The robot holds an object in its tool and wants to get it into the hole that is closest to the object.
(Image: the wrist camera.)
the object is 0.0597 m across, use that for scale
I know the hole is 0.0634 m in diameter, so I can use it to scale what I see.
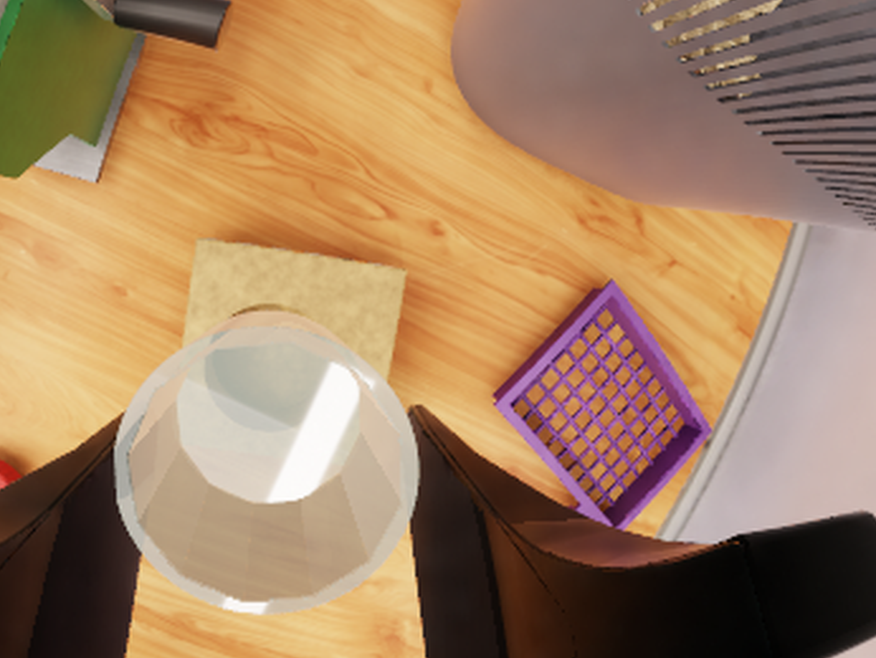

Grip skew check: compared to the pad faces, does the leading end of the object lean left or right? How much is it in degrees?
0°

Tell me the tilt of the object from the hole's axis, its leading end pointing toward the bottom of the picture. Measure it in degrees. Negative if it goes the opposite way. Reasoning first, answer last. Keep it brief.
Leading end at (268, 410)
50 mm back along its center line: (266, 458)
If it were straight, that would be at (269, 474)
The difference has a component of 16.1 px toward the top of the picture
At about 4.23 px/mm, that's 16.1 / 4.23 = 3.8 mm
Its tail end leans asin(3.8 / 50) = 4° that way, so its leading end points toward the bottom of the picture
Answer: 4

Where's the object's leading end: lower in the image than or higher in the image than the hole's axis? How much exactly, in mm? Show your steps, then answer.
Leading end at (268, 410), hole at (269, 369)
Gap along the axis ≈ 107.9 mm
Pushed straight in, it lands at (268, 345)
Its miss has a component of 23.4 px toward the top of the picture
Scale that way ≈ 2.05 px/mm
Offset = 23.4 / 2.05 = 11.4 mm
Answer: higher, 11.4 mm

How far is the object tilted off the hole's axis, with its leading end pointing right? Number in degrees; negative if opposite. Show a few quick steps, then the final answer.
Leading end at (268, 410)
50 mm back along its center line: (266, 458)
If it were straight, that would be at (269, 474)
The difference has a component of 2.7 px left
At about 4.59 px/mm, that's 2.7 / 4.59 = 0.6 mm
Its tail end leans asin(0.6 / 50) = 1° that way, so its leading end points right
Answer: 1
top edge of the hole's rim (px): (269, 303)
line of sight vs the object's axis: 12°
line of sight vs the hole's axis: 13°
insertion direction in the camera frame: [-0.06, -0.16, 0.99]
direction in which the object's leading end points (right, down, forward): [-0.04, -0.09, 1.00]
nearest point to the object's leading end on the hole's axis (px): (270, 446)
